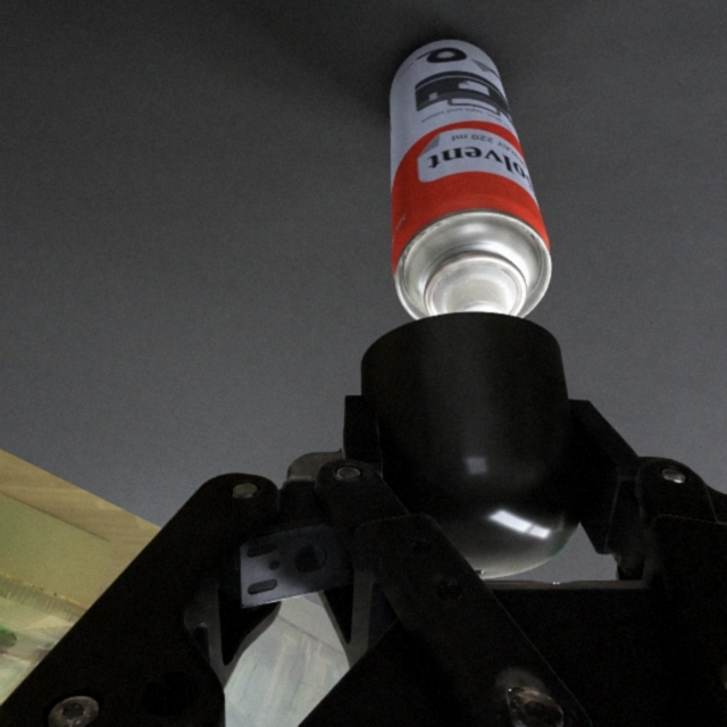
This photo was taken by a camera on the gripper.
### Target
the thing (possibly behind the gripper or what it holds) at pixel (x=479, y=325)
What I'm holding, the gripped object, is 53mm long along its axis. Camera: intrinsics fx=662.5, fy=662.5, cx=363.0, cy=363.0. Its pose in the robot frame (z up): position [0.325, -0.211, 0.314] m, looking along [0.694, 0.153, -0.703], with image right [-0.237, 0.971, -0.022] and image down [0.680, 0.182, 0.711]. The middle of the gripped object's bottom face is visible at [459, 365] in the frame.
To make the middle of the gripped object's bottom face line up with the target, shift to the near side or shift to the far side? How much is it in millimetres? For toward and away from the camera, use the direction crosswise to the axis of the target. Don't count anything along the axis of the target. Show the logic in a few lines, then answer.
Leading end at [459, 365], target at [479, 325]
Gap along the axis ≈ 26.2 mm
Pushed straight on, it lands at [452, 301]
Its miss has a component of 27.5 px to the near side
Scale that way ≈ 2.53 px/mm
Offset = 27.5 / 2.53 = 10.9 mm
So: Far side, 10.9 mm
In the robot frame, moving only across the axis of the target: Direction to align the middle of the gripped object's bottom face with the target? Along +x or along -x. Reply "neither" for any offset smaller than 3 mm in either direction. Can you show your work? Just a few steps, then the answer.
Move right ≈ 7.0 mm, along [-0.43, 0.90, 0.00]
Move to the far side ≈ 10.9 mm, along [0.90, 0.43, 0.00]
x: 7.0 × -0.43 + 10.9 × 0.9 = 6.8 mm
So: +x
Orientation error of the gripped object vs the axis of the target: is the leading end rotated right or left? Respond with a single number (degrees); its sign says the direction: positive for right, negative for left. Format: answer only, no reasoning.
1
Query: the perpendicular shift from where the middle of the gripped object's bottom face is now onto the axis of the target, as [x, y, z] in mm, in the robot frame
[6.8, 11.0, 0.0]
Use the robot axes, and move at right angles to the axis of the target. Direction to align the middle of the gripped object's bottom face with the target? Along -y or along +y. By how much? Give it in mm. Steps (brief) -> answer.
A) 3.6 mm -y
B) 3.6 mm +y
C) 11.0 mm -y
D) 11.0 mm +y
Move right ≈ 7.0 mm, along [-0.43, 0.90, 0.00]
Move to the far side ≈ 10.9 mm, along [0.90, 0.43, 0.00]
y: 7.0 × 0.9 + 10.9 × 0.43 = 11.0 mm
So: D
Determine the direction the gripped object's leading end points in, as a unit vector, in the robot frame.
[-0.25, -0.09, -0.96]
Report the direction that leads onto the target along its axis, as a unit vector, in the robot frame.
[0.00, 0.00, -1.00]
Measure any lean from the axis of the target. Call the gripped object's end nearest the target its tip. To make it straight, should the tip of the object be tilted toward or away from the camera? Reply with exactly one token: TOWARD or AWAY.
AWAY
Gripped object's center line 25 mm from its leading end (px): [467, 454]
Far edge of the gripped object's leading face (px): [466, 407]
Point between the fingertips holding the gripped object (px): [460, 426]
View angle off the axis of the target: 43 degrees
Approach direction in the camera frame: [0.02, -0.71, 0.70]
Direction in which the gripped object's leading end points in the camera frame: [-0.01, -0.87, 0.49]
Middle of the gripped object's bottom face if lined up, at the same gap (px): [489, 389]
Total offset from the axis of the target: 13.0 mm
